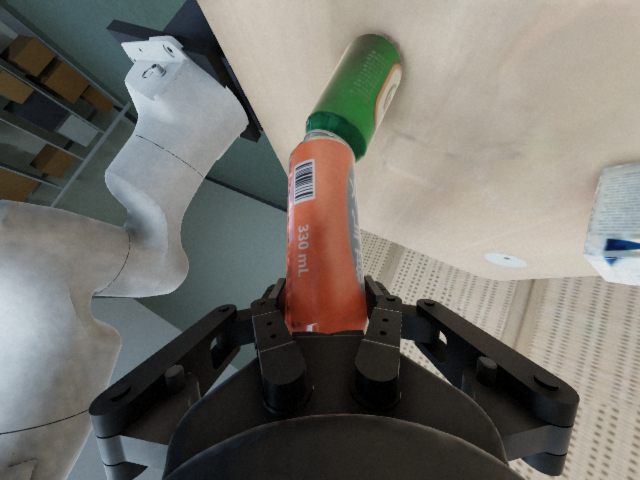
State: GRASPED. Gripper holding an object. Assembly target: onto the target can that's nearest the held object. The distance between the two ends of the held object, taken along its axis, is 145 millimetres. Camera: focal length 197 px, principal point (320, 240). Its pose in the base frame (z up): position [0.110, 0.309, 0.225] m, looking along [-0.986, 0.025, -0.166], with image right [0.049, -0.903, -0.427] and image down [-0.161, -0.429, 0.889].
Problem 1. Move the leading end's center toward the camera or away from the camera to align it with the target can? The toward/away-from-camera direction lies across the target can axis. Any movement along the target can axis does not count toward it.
away

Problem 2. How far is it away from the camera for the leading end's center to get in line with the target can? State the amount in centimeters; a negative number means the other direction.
1.56

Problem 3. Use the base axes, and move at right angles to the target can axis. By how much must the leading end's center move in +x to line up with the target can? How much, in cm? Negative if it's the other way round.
-1.62

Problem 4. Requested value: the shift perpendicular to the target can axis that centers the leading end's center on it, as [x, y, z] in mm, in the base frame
[-16.2, -1.7, 0.0]

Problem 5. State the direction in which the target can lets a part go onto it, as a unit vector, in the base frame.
[0.00, 0.00, -1.00]

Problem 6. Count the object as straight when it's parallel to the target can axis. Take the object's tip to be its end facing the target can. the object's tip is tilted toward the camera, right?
no

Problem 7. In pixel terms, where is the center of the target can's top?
(328, 154)

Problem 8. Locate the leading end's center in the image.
(321, 156)

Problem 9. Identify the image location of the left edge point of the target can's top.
(303, 139)

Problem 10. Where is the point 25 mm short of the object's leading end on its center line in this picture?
(321, 181)

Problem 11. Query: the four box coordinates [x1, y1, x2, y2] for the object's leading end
[293, 134, 348, 172]

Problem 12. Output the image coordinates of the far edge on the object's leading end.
(315, 172)

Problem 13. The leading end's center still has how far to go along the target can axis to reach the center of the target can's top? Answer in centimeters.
1.48 cm

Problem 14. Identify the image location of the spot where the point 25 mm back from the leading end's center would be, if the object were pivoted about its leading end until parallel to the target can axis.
(308, 180)

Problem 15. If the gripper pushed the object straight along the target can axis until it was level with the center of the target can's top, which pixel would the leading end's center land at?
(328, 143)

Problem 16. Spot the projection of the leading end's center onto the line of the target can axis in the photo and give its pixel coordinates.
(321, 166)
